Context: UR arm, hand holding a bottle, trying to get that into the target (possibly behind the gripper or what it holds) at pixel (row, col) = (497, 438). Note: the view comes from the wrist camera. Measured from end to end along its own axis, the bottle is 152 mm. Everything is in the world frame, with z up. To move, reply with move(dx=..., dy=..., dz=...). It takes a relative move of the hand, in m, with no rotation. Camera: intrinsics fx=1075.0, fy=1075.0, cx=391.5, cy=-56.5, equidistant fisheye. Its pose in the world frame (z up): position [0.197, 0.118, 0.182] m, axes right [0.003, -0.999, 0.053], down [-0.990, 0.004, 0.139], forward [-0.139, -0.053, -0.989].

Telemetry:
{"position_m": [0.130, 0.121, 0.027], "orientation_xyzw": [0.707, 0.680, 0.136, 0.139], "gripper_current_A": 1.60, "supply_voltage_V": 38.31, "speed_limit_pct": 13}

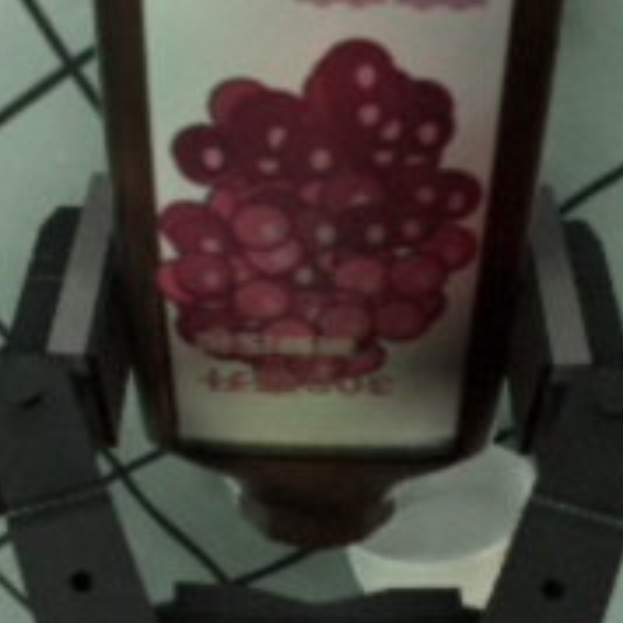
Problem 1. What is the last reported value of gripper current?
1.60 A
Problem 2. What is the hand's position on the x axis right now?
0.130 m
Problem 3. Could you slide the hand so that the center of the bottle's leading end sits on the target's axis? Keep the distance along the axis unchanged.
move(dx=0.004, dy=-0.021, dz=0.003)
